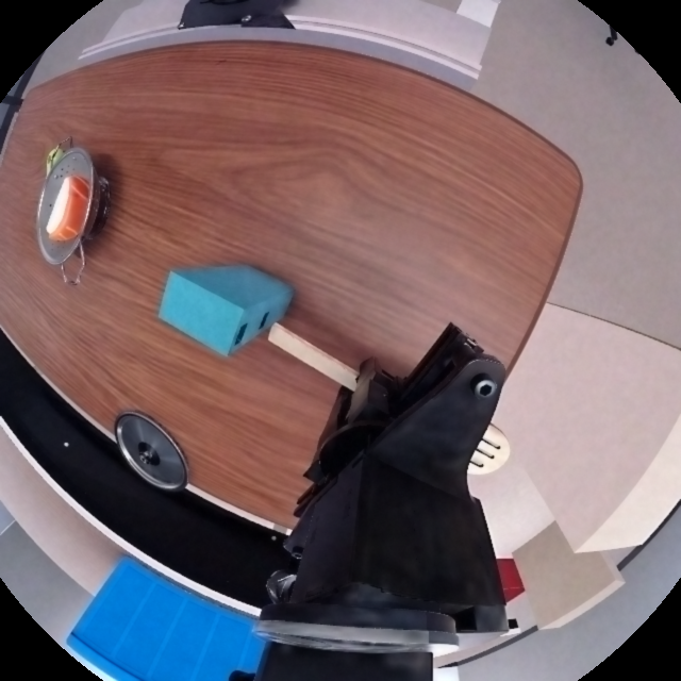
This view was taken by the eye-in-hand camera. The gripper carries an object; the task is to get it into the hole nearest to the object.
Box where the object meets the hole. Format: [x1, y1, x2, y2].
[240, 270, 350, 380]
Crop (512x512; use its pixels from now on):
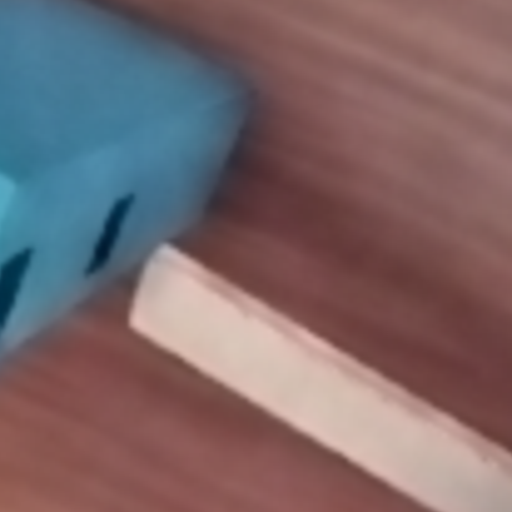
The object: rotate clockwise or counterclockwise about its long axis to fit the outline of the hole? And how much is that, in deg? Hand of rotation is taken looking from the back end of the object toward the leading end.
Hard to tell from this view: somewhere between 21.0° clockwise and 9.0° counterclockwise. I'd look again from closer, or from another side.
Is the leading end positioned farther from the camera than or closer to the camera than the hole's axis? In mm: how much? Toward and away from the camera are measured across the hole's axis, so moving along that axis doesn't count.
Unclear from this view: probably between 11.0 mm closer and 1.0 mm closer. I'd look again from closer, or from another side.
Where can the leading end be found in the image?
[140, 279]
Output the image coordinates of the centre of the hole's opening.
[109, 235]
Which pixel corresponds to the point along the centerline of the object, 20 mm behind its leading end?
[314, 384]
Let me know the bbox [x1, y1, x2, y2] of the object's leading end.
[114, 241, 165, 317]
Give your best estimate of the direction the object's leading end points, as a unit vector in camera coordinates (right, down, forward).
[-0.86, -0.51, -0.05]
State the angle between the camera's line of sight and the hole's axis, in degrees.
76.9
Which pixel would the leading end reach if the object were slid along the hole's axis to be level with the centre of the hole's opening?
[87, 252]
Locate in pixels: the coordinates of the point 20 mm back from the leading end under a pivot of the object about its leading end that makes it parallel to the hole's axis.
[321, 371]
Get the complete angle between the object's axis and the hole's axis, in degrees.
4.3
